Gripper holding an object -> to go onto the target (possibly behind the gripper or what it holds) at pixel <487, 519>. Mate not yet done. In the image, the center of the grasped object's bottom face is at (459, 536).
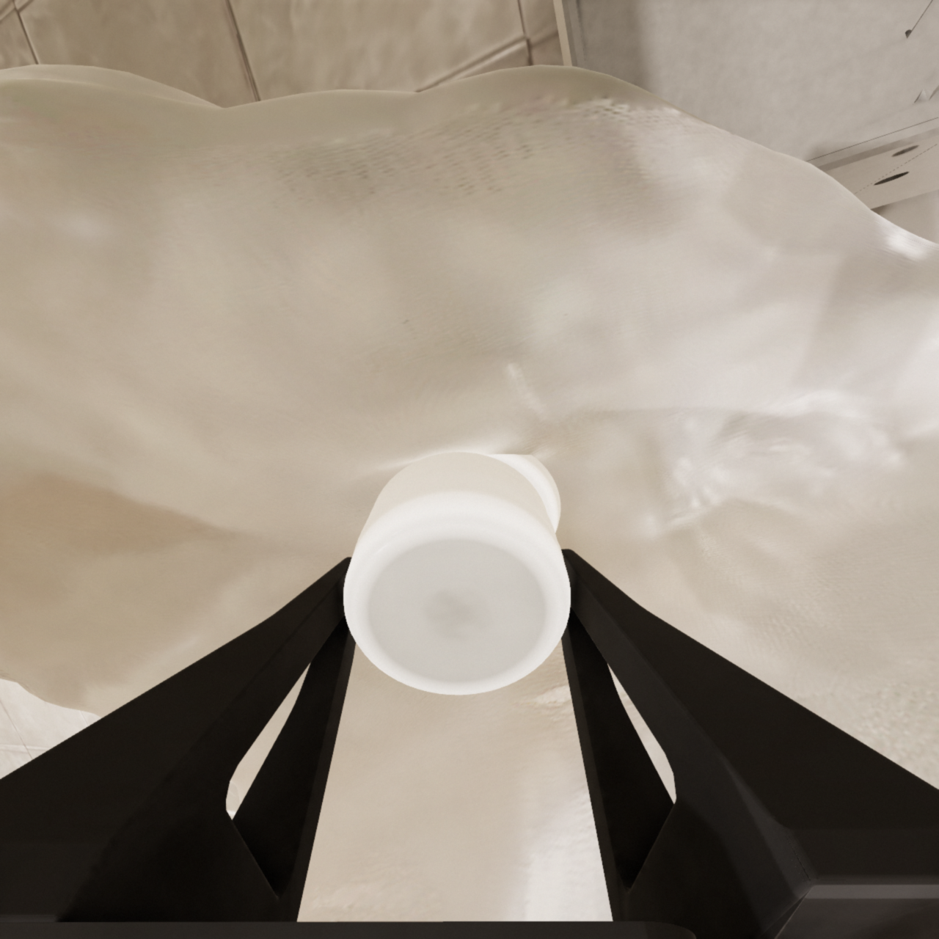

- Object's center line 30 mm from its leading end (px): (457, 602)
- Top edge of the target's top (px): (488, 458)
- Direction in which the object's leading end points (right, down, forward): [0.00, -0.37, 0.93]
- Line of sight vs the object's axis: 31°
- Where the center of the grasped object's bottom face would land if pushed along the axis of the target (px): (490, 494)
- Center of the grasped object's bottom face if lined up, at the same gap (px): (456, 568)
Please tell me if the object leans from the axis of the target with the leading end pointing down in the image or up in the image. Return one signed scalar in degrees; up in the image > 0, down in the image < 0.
6
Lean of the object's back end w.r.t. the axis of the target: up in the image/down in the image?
Down
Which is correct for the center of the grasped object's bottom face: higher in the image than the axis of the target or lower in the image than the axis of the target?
Higher
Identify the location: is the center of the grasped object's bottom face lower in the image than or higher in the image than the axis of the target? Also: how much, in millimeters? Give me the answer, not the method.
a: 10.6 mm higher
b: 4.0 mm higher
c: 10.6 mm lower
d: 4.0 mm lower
a
